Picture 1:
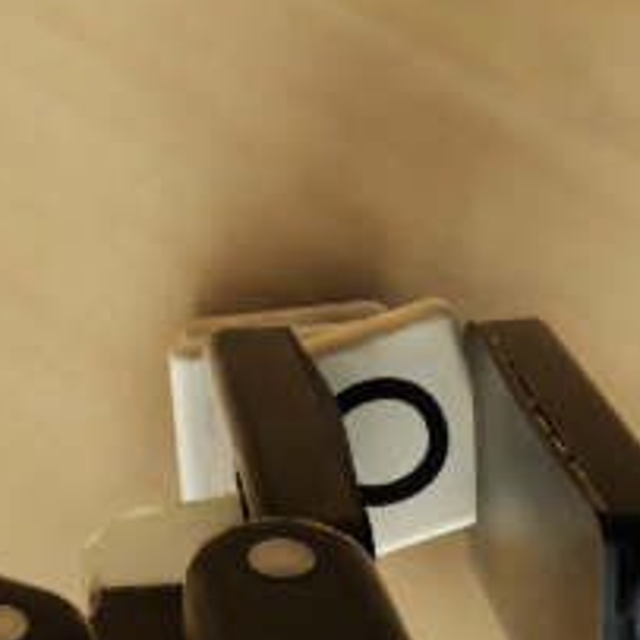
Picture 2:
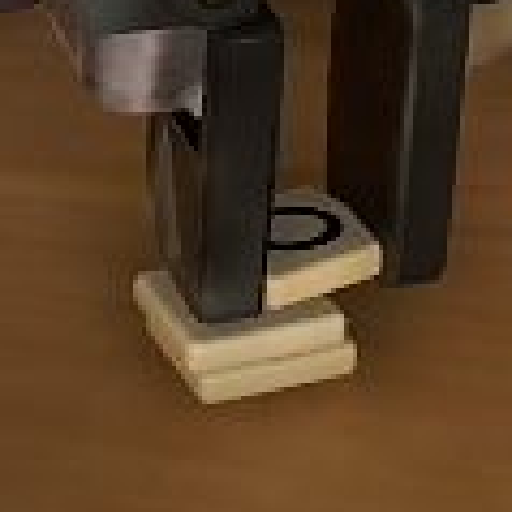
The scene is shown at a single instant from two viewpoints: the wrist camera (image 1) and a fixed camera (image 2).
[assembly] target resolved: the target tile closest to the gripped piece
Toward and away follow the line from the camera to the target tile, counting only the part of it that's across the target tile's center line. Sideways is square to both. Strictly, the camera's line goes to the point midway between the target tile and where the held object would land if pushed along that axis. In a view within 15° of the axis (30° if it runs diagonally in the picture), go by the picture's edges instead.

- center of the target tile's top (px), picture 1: (289, 445)
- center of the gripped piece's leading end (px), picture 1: (370, 427)
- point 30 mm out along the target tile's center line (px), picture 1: (360, 586)
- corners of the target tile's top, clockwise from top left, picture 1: (170, 350), (388, 327), (405, 539), (190, 563)
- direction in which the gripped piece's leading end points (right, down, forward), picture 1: [-0.03, -0.06, 1.00]
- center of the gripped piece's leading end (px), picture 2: (291, 260)
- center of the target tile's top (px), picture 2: (239, 292)
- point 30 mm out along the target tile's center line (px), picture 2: (244, 46)
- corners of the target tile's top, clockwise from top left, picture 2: (130, 269), (285, 241), (351, 315), (189, 347)
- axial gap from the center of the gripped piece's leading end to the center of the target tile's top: 1.9 mm
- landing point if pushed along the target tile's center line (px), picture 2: (291, 275)
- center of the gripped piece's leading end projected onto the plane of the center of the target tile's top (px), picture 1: (366, 420)

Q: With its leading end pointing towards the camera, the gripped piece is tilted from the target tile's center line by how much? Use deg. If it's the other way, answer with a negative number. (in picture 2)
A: 1

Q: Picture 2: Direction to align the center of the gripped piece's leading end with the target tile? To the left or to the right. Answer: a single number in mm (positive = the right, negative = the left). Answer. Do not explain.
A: -5.7

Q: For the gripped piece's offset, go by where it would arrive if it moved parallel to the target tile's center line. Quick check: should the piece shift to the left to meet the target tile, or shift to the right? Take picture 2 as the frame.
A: It should shift to the left.

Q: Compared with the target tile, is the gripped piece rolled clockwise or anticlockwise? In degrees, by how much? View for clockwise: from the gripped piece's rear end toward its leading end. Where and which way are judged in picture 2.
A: 13° anticlockwise

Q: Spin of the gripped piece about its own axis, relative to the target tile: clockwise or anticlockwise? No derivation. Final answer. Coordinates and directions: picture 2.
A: anticlockwise

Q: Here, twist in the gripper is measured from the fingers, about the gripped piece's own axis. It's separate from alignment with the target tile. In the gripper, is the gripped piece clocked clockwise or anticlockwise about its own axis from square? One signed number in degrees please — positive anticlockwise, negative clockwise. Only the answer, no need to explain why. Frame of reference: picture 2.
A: 16

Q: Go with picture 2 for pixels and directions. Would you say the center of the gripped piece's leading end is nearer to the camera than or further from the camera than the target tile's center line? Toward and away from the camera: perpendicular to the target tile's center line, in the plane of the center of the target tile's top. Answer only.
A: further

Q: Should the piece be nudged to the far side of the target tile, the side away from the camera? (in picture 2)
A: No
